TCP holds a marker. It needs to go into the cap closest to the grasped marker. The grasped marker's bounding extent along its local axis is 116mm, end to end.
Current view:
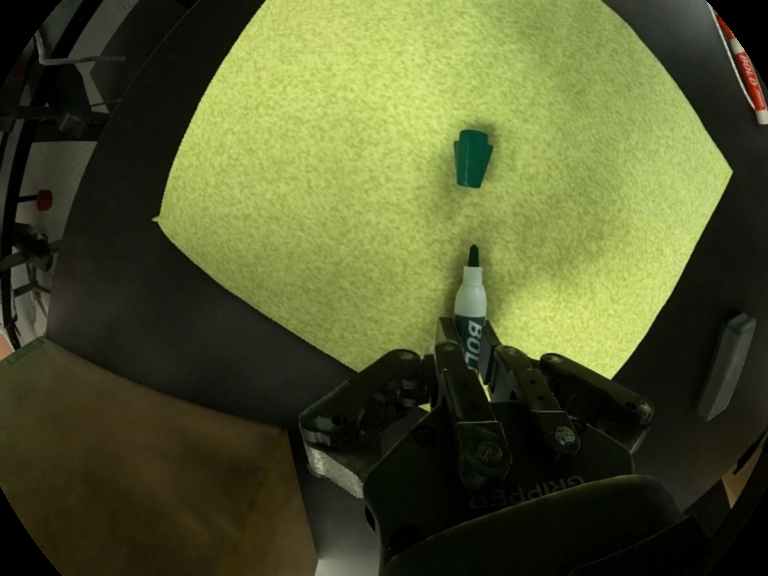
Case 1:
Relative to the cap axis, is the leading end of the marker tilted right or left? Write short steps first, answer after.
Leading end at (474, 244)
50 mm back along its center line: (468, 335)
If it were straight, that would be at (457, 328)
The difference has a component of 10.8 px right
At about 1.73 px/mm, that's 10.8 / 1.73 = 6.2 mm
Its back end leans asin(6.2 / 50) = 7° that way, so its leading end points left
=> Left
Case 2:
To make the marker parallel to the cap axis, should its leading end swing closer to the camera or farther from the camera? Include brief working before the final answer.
If it were straight, the marker would be seen about 98° from end-on
It's seen about 87° from end-on
Its back end leans 98 - 87 = 11° closer to the camera, so its leading end points farther from the camera
=> Closer
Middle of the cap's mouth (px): (468, 186)
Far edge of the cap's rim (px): (468, 187)
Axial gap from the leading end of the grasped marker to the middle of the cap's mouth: 29.9 mm
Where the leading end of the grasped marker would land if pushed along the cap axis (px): (482, 189)
